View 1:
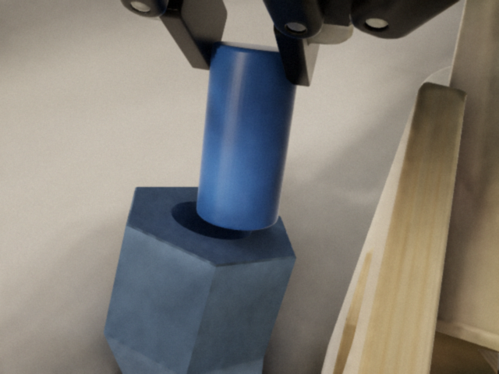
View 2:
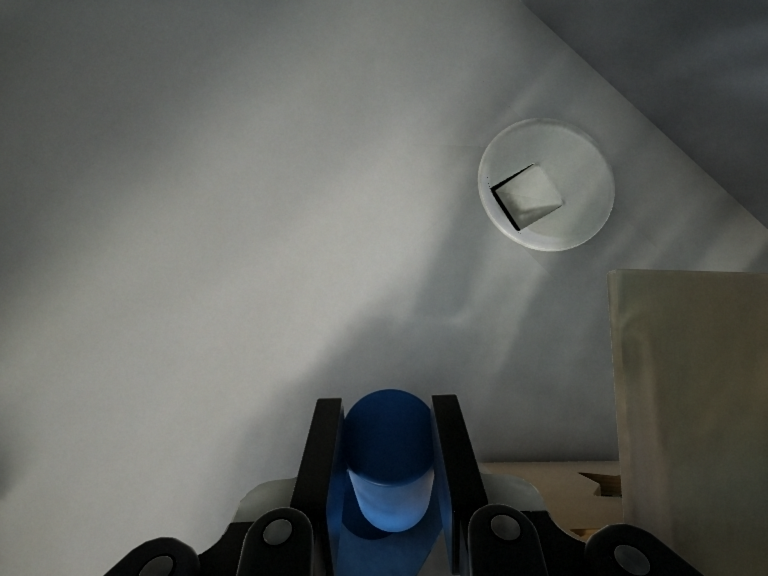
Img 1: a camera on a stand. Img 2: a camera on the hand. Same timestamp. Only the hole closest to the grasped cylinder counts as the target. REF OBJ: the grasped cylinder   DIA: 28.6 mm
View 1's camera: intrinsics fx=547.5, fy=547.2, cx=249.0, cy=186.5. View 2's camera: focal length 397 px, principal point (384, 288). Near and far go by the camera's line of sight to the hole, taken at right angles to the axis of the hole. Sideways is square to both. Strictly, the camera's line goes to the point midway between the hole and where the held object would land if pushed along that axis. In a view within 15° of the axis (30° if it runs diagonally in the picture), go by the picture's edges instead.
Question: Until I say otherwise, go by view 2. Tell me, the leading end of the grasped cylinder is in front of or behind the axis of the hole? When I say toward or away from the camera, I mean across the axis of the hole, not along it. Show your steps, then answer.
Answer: View 2: leading end at (393, 490), hole at (372, 496)
View 1: leading end at (236, 215), hole at (212, 219)
Let g be the gap along the axis, d the offset away from view 2's camera, and s the offset to the right in view 2
s ≈ 6.9 mm
In view 2 it looks 4.6 mm out along the axis: 0.27 g + 0.96 d - 0.07 s = 4.6
In view 1 it looks 3.5 mm out along the axis: 0.92 g + 0.32 d - 0.23 s = 3.5
Solving: g = 4.1 mm, d = 4.1 mm
=> behind

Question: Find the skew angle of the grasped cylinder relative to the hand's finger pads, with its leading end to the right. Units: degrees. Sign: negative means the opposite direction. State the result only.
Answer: 0

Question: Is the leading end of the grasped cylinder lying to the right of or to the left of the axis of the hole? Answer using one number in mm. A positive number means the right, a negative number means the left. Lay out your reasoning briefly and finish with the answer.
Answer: Leading end at (393, 490), hole at (372, 496)
Gap along the axis ≈ 4.2 mm
Pushed straight in, it lands at (392, 494)
Its miss has a component of 17.7 px to the right
Scale that way ≈ 2.55 px/mm
Offset = 17.7 / 2.55 = 6.9 mm
=> 6.9

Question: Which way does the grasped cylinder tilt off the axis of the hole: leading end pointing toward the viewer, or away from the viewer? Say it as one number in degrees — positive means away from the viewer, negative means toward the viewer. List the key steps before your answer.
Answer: Leading end at (393, 490)
50 mm back along its center line: (390, 442)
If it were straight, that would be at (414, 440)
The difference has a component of 10.4 px toward the viewer
At about 3.23 px/mm, that's 10.4 / 3.23 = 3.2 mm
Its rear end leans asin(3.2 / 50) = 4° that way, so its leading end points away from the viewer
=> 4
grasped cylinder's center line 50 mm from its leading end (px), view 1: (254, 70)
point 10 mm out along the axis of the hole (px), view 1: (218, 193)
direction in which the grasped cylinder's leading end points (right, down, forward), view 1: [-0.12, 0.94, 0.31]
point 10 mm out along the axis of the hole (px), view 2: (374, 489)
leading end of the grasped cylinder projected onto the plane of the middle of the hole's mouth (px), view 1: (234, 226)
